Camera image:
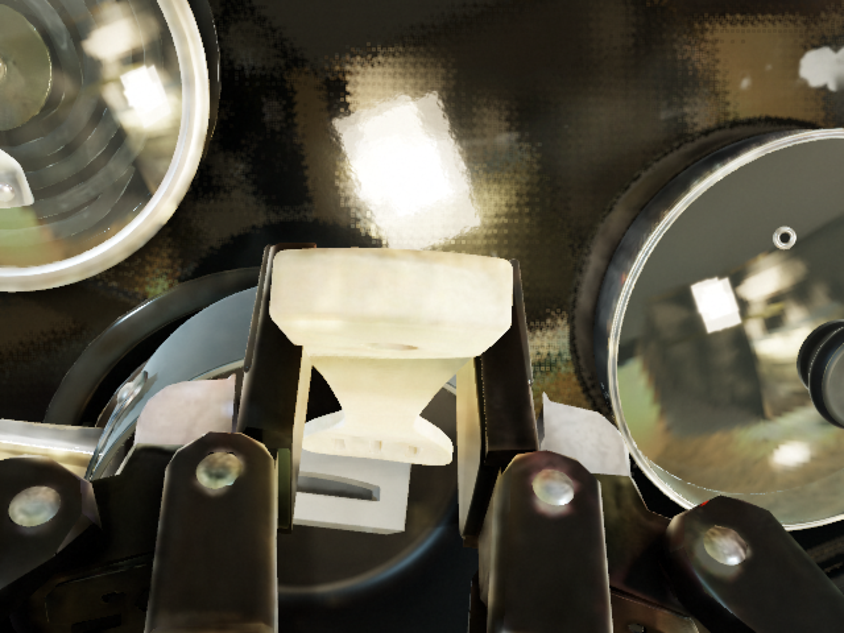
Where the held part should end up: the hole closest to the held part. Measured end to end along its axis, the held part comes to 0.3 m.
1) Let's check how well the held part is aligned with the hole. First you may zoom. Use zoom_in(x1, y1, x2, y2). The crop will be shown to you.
zoom_in(110, 133, 610, 633)
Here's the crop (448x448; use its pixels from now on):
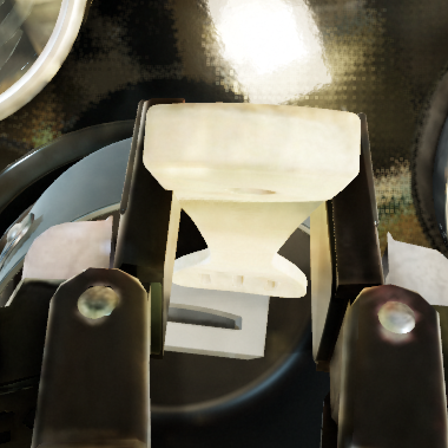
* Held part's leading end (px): [236, 286]
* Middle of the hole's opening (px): [185, 314]
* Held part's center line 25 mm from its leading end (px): [237, 282]
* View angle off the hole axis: 7°
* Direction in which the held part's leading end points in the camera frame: [-0.06, 0.21, 0.98]
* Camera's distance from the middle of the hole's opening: 39.0 cm
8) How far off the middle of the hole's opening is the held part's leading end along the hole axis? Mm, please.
Hard to tell when looking along the axis: about 0 to 27 mm. A look from the side would help.
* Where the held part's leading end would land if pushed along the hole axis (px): [235, 286]
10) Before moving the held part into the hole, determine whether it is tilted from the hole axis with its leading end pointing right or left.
Right
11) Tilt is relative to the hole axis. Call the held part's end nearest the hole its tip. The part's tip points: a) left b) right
b
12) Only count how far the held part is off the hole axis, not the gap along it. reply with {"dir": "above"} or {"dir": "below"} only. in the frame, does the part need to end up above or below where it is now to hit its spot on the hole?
{"dir": "below"}
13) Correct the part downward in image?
Yes
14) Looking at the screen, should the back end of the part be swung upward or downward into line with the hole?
upward
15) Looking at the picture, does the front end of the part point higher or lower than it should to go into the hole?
higher
